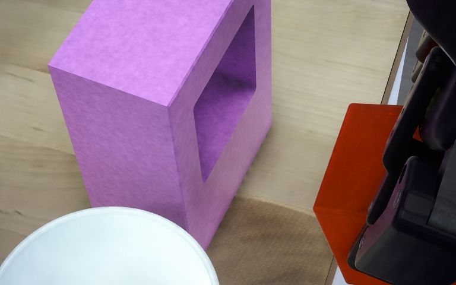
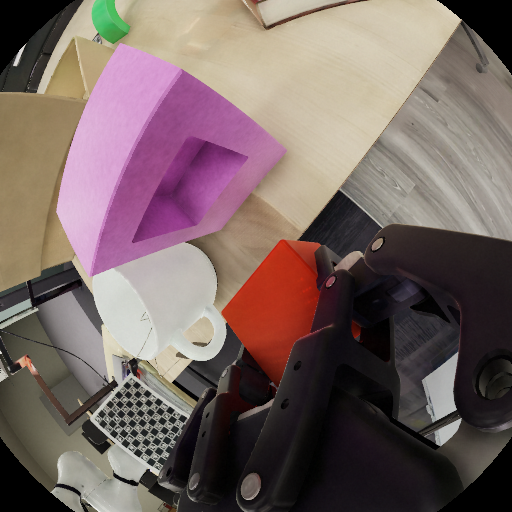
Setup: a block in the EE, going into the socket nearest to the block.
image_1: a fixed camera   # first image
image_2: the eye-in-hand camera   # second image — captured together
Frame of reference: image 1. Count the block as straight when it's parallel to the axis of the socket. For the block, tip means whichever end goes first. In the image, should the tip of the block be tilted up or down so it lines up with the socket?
up
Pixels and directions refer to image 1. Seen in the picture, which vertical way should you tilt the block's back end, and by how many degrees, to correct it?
Down, 15°
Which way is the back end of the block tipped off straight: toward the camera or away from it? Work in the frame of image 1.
The back end is tipped toward the camera.
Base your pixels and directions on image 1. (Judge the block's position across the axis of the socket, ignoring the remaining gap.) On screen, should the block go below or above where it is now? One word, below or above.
above
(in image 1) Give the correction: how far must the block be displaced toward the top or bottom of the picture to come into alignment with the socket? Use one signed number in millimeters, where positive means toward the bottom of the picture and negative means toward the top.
-21.1 mm
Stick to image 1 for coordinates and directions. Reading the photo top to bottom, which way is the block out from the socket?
Toward the bottom
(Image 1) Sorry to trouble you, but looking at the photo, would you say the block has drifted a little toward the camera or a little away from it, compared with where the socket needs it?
away
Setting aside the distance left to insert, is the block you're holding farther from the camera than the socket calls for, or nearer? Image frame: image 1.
Farther
